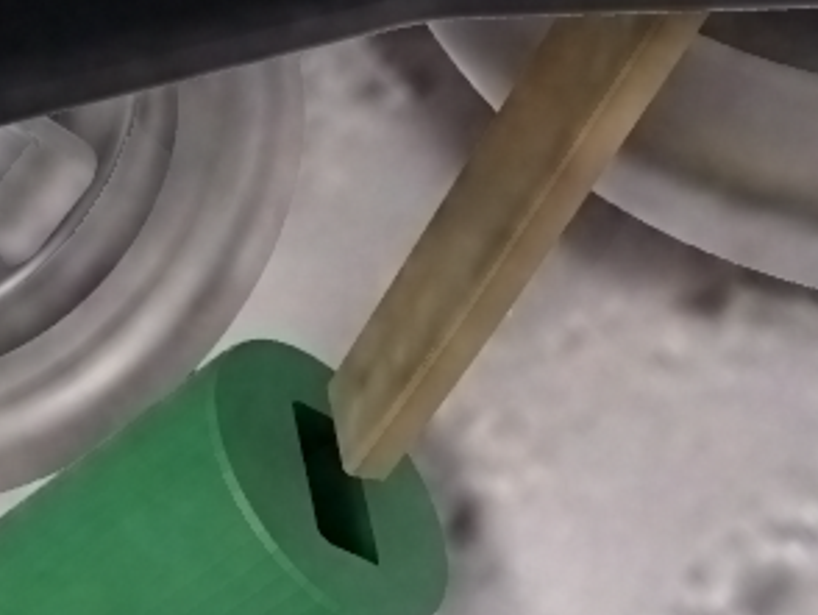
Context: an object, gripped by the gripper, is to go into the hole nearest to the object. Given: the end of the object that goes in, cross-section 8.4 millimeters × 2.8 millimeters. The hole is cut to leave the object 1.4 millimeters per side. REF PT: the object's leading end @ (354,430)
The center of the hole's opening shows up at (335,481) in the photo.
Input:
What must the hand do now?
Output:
Swing the object's rear end 15° down in the image and 17° away from the camera, pivoting on its leading end. Move the object 2 mm down in the image and 2 mm away from the camera. Then guide it straight in.
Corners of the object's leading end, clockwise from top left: (325,380), (365,387), (384,481), (344,476)
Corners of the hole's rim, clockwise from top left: (290,396), (349,427), (380,567), (319,538)
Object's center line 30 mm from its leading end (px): (573,99)
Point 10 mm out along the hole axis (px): (451,399)
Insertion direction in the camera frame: [-0.76, 0.53, 0.38]
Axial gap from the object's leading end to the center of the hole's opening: 4 mm
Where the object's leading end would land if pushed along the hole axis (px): (307,464)
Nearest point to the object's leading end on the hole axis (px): (382,447)
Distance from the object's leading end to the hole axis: 3 mm
